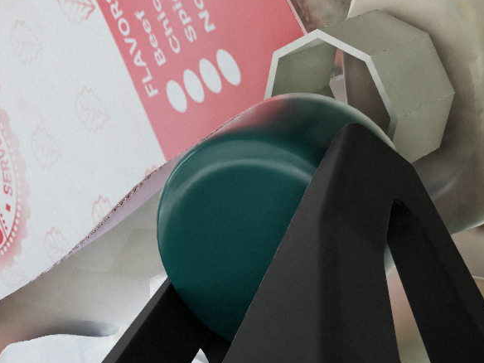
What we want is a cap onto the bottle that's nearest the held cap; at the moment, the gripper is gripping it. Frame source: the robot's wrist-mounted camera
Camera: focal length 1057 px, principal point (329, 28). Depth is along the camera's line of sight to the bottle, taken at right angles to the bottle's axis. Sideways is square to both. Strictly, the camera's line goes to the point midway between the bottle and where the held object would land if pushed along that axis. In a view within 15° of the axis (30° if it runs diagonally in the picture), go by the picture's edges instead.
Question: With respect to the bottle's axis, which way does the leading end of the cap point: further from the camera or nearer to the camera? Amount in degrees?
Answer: 16 degrees further
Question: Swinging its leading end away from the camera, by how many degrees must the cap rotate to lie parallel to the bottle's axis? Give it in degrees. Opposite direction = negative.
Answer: -16
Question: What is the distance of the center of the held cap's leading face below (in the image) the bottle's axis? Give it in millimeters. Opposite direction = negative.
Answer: +11.4
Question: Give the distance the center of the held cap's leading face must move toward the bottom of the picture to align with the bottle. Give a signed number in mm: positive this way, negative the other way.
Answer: -11.4
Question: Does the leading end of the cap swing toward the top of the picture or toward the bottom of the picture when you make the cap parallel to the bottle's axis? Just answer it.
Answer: Down
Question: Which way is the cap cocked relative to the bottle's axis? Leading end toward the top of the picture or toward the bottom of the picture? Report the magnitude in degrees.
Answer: 9 degrees up
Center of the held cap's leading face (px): (310, 195)
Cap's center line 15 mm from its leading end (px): (276, 231)
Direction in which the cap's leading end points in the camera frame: [0.34, -0.22, 0.91]
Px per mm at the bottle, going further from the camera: 4.3
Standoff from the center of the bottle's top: 11.1 mm
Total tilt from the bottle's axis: 18 degrees
